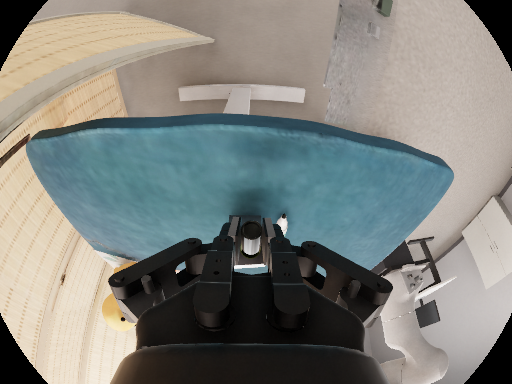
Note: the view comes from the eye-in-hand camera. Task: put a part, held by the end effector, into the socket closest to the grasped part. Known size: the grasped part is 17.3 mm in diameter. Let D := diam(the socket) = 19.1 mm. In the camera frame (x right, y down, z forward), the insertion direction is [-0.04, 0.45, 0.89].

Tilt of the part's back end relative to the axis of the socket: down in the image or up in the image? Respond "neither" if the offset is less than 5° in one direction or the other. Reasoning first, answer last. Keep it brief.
Leading end at (250, 245)
30 mm back along its center line: (251, 234)
If it were straight, that would be at (251, 238)
The difference has a component of 4.6 px up in the image
At about 1.23 px/mm, that's 4.6 / 1.23 = 3.7 mm
Its back end leans asin(3.7 / 30) = 7° that way, so its leading end points down in the image
So: Up

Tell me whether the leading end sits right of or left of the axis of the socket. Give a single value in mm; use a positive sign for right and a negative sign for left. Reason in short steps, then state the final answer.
Leading end at (250, 245), socket at (250, 248)
Gap along the axis ≈ 7.8 mm
Pushed straight in, it lands at (250, 247)
Its miss has a component of 0.2 px right
Scale that way ≈ 1.04 px/mm
Offset = 0.2 / 1.04 = 0.2 mm
So: 0.2

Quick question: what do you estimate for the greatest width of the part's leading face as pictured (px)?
19

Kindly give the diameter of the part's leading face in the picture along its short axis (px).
17

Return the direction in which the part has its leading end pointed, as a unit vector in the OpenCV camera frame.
[-0.04, 0.55, 0.83]

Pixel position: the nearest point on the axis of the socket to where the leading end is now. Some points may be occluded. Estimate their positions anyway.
(250, 246)
